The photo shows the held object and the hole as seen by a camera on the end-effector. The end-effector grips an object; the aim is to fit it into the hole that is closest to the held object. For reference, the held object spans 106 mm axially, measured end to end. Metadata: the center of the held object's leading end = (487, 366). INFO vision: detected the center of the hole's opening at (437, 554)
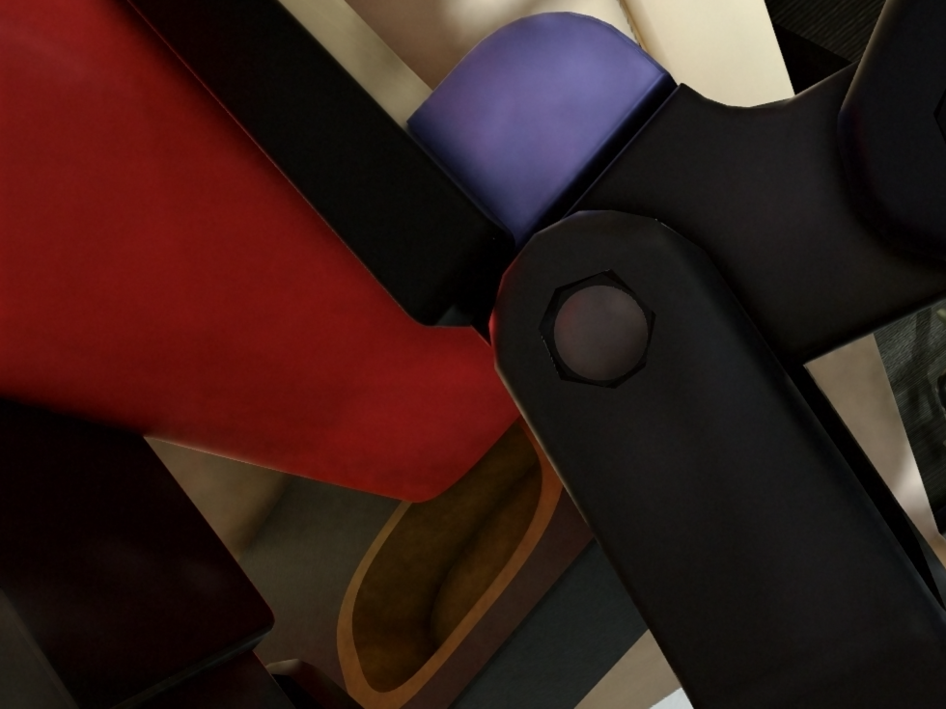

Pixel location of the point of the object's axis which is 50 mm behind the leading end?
(118, 210)

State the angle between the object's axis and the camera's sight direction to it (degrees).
45°

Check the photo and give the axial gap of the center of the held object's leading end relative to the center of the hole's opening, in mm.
3.5 mm

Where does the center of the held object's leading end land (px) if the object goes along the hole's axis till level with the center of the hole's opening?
(507, 373)

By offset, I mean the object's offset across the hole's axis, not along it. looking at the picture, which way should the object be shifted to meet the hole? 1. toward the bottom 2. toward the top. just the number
1

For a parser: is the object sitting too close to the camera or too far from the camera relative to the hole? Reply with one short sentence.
It is too close to the camera.

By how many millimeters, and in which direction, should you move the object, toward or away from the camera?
5.2 mm away from the camera

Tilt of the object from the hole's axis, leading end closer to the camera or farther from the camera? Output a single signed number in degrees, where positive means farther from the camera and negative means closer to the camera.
8
